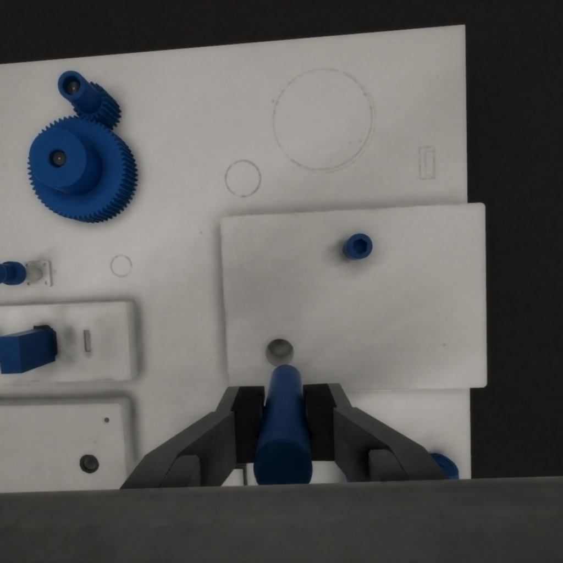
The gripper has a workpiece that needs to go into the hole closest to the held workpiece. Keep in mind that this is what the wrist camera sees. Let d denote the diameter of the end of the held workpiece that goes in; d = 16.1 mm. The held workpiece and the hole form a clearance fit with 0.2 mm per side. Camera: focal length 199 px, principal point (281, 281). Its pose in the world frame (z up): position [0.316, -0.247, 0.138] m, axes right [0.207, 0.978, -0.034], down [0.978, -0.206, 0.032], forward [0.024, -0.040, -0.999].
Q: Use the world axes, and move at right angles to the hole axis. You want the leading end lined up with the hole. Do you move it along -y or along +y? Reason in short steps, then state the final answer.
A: Move right ≈ -4.4 mm, along [0.27, 0.96, 0.00]
Move to the far side ≈ -7.9 mm, along [0.96, -0.27, 0.00]
y: -4.4 × 0.96 + -7.9 × -0.27 = -2.1 mm
Answer: -y
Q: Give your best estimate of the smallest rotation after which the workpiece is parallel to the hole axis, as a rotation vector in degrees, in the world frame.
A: [0, 3, 0]
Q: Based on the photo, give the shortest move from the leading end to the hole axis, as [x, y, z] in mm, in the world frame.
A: [-8.8, -2.1, 0.0]
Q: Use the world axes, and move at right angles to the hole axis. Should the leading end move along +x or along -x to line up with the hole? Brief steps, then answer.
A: Move right ≈ -4.4 mm, along [0.27, 0.96, 0.00]
Move to the far side ≈ -7.9 mm, along [0.96, -0.27, 0.00]
x: -4.4 × 0.27 + -7.9 × 0.96 = -8.8 mm
Answer: -x
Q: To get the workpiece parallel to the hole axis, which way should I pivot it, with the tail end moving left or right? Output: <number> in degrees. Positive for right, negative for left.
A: 0
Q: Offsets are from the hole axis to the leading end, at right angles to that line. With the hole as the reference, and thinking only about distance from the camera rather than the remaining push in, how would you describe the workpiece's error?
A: Further from the camera than the target
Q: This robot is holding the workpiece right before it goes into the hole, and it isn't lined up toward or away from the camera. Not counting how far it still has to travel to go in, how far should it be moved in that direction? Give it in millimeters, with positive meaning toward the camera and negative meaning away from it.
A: +7.9 mm
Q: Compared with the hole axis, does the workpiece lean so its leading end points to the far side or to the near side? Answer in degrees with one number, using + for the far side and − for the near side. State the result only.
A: 3
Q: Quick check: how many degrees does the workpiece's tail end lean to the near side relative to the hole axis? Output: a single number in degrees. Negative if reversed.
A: 3
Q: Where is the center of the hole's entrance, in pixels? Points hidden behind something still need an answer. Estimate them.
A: (279, 353)
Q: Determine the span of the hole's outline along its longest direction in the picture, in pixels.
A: 29
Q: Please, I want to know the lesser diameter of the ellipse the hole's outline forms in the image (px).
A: 27
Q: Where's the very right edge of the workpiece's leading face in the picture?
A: (301, 381)
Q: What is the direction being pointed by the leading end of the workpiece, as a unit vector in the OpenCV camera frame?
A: [0.04, 0.01, 1.00]
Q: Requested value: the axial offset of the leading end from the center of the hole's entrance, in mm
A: 14.8
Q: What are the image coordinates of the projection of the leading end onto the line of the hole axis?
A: (278, 364)
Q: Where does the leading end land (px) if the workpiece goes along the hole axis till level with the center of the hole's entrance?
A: (286, 366)
